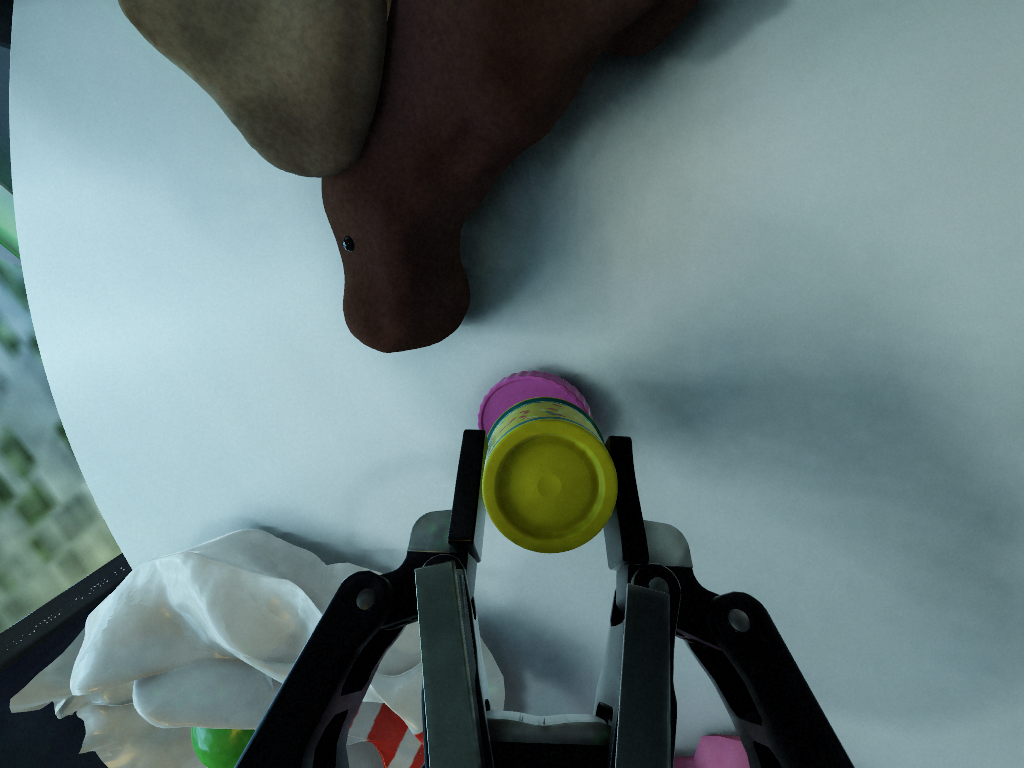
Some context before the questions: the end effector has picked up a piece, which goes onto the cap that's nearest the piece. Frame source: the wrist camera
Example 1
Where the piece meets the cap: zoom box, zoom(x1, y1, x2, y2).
zoom(420, 350, 700, 630)
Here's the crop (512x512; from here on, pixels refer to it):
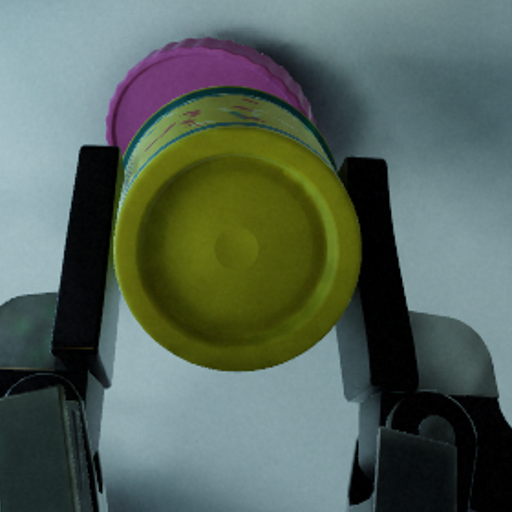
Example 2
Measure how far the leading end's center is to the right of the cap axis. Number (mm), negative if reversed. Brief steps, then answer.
Leading end at (226, 193), cap at (206, 143)
Gap along the axis ≈ 22.4 mm
Pushed straight on, it lands at (246, 142)
Its miss has a component of 36.1 px to the right
Scale that way ≈ 4.12 px/mm
Offset = 36.1 / 4.12 = 8.8 mm
So: 8.8
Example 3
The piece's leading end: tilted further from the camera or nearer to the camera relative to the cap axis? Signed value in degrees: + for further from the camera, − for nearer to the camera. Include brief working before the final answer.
If it were straight, the piece would be seen about 36° from end-on
It's seen about 10° from end-on
Its back end leans 36 - 10 = 26° nearer to the camera, so its leading end points further from the camera
So: 26
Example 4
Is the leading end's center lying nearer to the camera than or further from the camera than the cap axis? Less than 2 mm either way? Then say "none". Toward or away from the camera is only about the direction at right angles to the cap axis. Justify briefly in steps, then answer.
Leading end at (226, 193), cap at (206, 143)
Gap along the axis ≈ 22.4 mm
Pushed straight on, it lands at (246, 142)
Its miss has a component of 17.4 px nearer to the camera
Scale that way ≈ 3.47 px/mm
Offset = 17.4 / 3.47 = 5.0 mm
So: nearer
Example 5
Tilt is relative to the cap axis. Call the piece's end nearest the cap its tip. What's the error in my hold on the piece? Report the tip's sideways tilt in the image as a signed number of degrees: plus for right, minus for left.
-4°
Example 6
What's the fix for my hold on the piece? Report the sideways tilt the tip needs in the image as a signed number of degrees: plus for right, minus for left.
4°
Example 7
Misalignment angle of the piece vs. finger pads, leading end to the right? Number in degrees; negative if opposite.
0
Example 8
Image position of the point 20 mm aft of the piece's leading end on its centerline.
(230, 212)
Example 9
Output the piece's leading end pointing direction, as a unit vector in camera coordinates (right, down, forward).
[0.05, 0.00, 1.00]
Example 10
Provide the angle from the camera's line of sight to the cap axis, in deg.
33
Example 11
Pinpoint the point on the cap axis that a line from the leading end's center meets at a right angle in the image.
(182, 193)
